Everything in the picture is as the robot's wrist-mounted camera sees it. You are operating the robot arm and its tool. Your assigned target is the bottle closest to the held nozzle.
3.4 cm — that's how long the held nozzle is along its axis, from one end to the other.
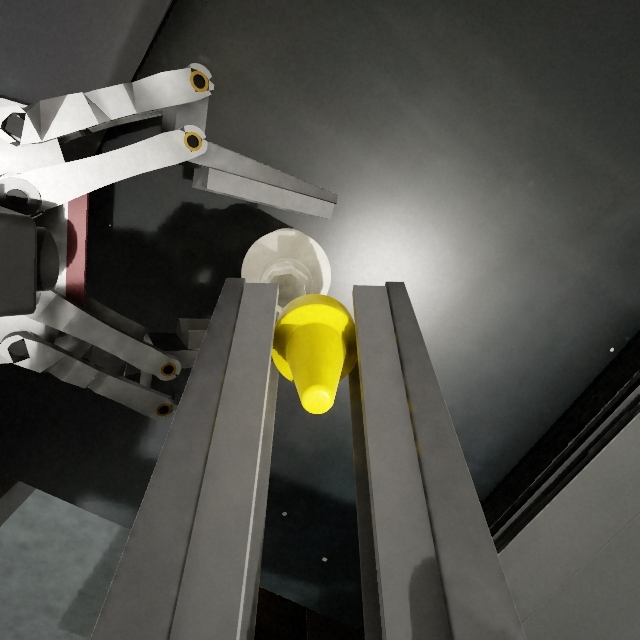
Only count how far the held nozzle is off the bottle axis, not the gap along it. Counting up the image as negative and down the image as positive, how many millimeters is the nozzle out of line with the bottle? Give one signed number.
+6.0 mm
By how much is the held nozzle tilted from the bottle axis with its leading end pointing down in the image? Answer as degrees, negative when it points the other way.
-1.0
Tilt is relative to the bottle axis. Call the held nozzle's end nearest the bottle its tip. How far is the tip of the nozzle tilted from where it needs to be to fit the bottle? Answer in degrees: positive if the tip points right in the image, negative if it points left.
+3.6°
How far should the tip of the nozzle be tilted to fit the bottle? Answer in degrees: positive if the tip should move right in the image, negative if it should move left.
-3.6°
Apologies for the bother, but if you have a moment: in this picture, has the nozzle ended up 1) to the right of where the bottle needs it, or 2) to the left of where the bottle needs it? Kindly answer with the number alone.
1
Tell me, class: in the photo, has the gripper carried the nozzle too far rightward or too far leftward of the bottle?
It has carried it too far rightward.
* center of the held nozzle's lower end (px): (314, 331)
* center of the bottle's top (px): (285, 293)
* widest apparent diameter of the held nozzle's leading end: 79 px
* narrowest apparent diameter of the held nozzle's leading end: 75 px
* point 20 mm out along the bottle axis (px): (285, 310)
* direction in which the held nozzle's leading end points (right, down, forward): [-0.03, -0.29, 0.96]
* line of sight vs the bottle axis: 11.5 degrees
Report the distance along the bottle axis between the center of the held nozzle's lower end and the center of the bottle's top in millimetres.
Hard to tell when looking along the axis: probably 11 to 23 mm. A look from the side would help.
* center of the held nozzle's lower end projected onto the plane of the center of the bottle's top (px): (310, 312)
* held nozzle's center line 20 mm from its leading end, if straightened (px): (322, 362)
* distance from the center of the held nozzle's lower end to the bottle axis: 9.4 mm
